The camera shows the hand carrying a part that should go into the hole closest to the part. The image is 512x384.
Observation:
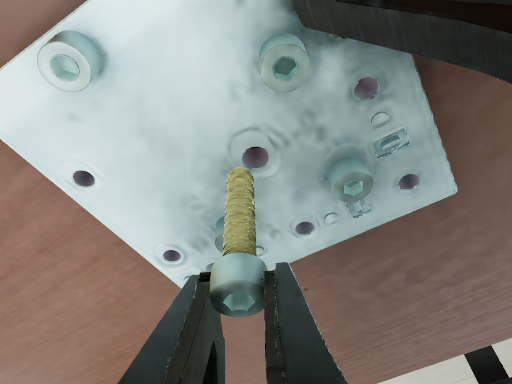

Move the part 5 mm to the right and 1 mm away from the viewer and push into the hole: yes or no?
Yes. It's already straight, so go ahead.
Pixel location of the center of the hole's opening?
[255, 158]
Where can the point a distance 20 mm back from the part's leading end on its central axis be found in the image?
[240, 221]
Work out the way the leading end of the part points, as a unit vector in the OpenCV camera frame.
[-0.03, -0.63, 0.78]
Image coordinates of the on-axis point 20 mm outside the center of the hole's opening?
[258, 199]
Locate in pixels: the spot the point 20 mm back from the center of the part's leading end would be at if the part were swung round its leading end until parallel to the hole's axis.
[241, 221]
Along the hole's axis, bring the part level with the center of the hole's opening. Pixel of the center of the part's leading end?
[240, 156]
